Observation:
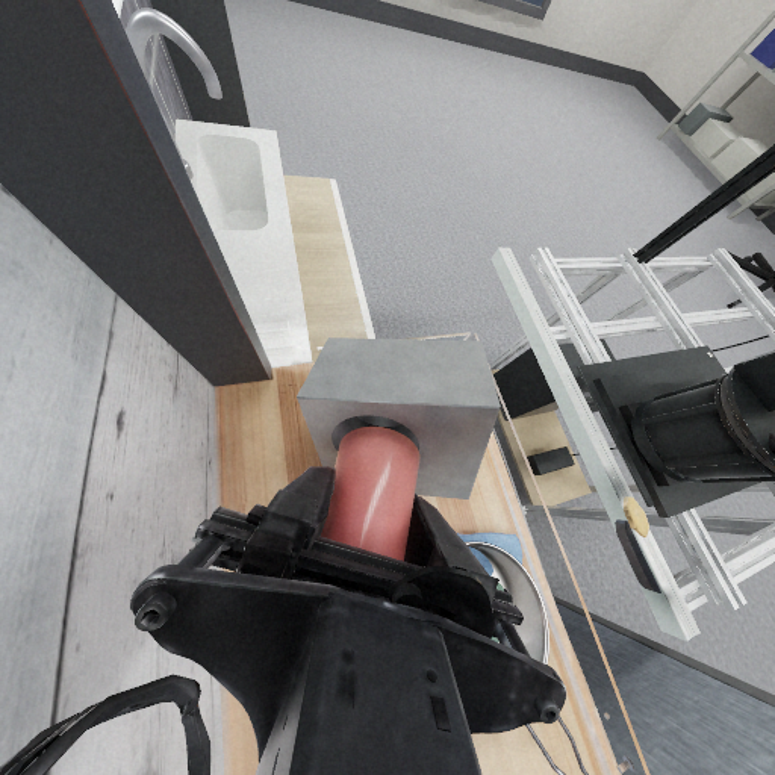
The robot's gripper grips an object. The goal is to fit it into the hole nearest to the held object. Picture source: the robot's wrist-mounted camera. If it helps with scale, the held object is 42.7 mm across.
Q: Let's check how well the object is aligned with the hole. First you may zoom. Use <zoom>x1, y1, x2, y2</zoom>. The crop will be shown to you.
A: <zoom>280, 410, 510, 640</zoom>
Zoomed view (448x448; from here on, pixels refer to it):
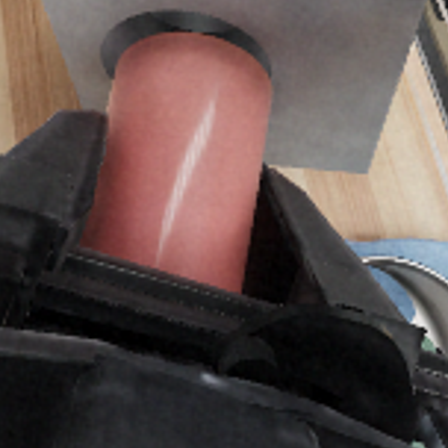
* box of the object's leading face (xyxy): [116, 31, 272, 132]
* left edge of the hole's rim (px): (100, 54)
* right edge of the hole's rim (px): (269, 82)
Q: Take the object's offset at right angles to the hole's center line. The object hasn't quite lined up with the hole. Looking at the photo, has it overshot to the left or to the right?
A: It has overshot to the right.
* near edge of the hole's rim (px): (194, 12)
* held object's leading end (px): (193, 86)
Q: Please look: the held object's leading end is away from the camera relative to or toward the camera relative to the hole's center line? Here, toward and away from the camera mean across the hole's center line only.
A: away
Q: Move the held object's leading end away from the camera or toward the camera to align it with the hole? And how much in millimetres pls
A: toward, 4.6 mm
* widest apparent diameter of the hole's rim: 173 px
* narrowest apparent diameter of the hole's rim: 102 px
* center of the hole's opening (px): (185, 68)
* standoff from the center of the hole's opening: 2.1 mm
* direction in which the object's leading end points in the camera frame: [0.13, -0.61, 0.78]
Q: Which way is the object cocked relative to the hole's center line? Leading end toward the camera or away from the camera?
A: away
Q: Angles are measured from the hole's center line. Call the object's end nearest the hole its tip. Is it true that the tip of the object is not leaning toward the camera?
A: Yes
